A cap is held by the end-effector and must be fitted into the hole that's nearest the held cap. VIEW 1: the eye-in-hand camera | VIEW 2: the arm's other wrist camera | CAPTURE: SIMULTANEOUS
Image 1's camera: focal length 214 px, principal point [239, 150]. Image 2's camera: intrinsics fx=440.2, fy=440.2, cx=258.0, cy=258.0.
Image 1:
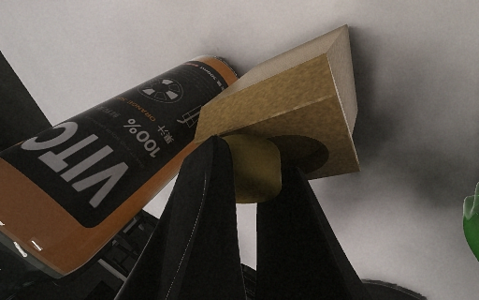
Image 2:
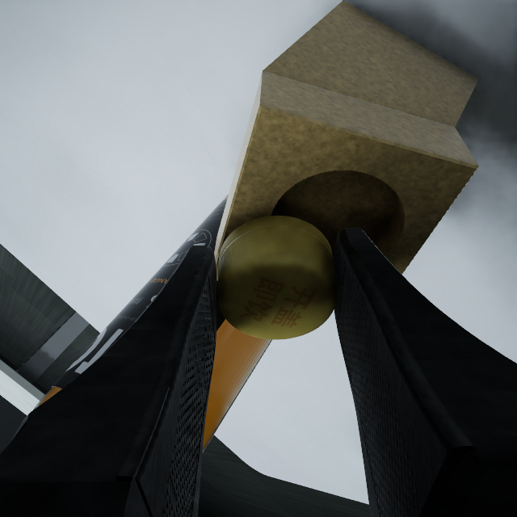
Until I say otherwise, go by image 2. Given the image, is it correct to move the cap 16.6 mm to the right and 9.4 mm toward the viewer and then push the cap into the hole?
Not yet. Swing the cap's back end 3 degrees to the left, pivoting on its leading end. Then make that move, and guide it straight in.
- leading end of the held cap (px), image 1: [242, 155]
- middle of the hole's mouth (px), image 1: [286, 159]
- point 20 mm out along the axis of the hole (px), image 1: [288, 203]
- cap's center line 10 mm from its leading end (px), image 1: [242, 177]
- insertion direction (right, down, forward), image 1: [0.07, -0.84, 0.54]
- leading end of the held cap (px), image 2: [275, 260]
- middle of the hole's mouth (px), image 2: [335, 228]
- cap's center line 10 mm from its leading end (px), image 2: [276, 286]
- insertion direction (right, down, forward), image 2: [0.04, -0.68, 0.73]
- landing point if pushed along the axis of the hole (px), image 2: [275, 258]
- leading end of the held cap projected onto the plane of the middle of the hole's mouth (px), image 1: [242, 154]

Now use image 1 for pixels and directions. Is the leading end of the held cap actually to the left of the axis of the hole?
yes

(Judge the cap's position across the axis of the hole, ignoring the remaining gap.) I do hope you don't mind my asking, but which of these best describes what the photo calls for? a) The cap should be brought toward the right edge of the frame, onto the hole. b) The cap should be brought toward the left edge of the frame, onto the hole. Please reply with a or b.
a
